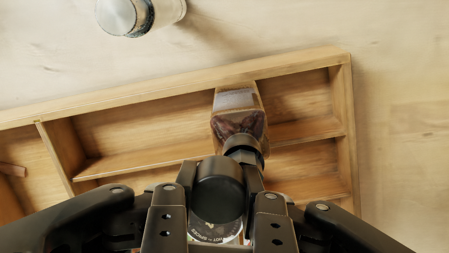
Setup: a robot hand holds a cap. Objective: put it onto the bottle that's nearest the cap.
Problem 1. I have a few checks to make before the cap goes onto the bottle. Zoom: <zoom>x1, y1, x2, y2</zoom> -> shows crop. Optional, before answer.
<zoom>140, 70, 310, 240</zoom>
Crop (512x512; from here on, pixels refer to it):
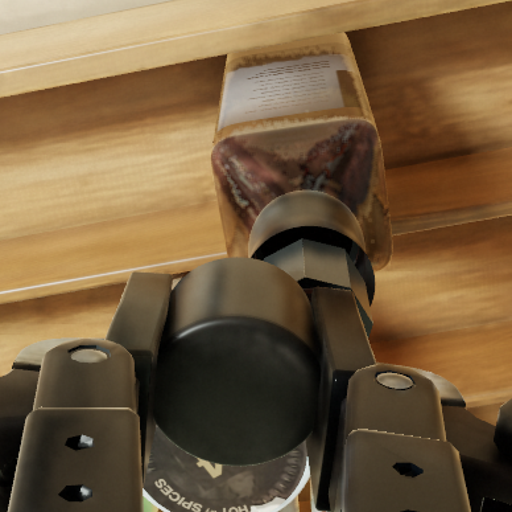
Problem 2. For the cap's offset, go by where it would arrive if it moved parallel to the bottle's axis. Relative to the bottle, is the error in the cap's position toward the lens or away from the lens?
Toward the lens
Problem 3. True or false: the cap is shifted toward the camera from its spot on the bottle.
True
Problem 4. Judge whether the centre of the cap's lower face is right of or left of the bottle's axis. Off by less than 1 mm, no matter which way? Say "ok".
Left
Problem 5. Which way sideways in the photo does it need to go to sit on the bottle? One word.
right
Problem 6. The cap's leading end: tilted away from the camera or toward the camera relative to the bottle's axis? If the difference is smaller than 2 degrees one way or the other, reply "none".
none
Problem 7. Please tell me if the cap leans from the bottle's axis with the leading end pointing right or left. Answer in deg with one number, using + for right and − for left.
-1
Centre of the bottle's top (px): [312, 331]
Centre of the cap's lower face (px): [238, 325]
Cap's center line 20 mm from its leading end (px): [236, 394]
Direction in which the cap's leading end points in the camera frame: [0.00, -0.38, 0.93]
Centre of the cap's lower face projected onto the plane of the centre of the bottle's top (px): [239, 303]
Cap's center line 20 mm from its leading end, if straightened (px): [234, 393]
